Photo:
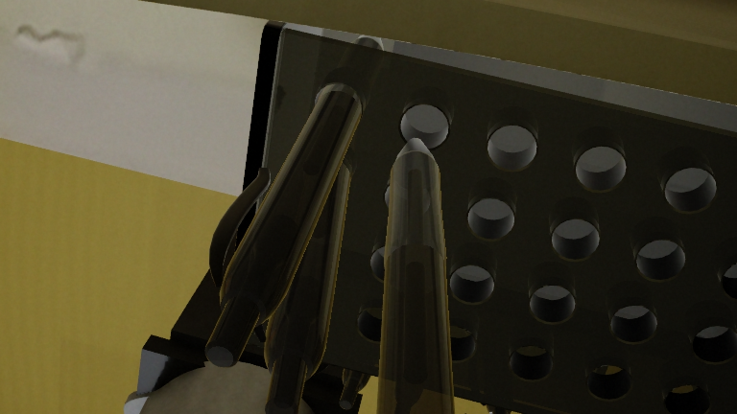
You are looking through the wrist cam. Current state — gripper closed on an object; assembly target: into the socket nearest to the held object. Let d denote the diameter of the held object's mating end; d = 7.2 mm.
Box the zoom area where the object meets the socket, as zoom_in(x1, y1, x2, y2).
zoom_in(360, 90, 500, 230)
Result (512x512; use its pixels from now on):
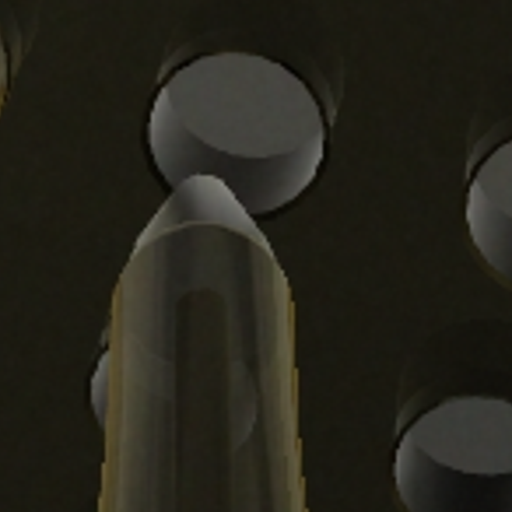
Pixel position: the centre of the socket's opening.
(235, 137)
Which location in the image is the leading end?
(202, 195)
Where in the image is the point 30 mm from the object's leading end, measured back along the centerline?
(202, 414)
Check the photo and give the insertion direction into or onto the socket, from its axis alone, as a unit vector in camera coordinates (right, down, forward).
[0.16, -0.45, 0.88]
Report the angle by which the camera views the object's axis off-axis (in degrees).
23°
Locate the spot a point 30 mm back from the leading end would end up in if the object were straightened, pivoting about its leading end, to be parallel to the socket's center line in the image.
(142, 408)
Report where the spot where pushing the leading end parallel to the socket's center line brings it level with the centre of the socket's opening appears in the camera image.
(203, 191)
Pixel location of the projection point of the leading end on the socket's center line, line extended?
(234, 141)
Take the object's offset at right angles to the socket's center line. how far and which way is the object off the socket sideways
1 mm left
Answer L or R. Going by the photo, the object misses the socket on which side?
L
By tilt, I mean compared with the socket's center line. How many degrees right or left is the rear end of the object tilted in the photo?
6° right.
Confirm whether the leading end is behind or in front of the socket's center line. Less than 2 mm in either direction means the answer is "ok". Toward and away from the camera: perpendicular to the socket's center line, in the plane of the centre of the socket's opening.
Behind
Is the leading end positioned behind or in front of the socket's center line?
Behind
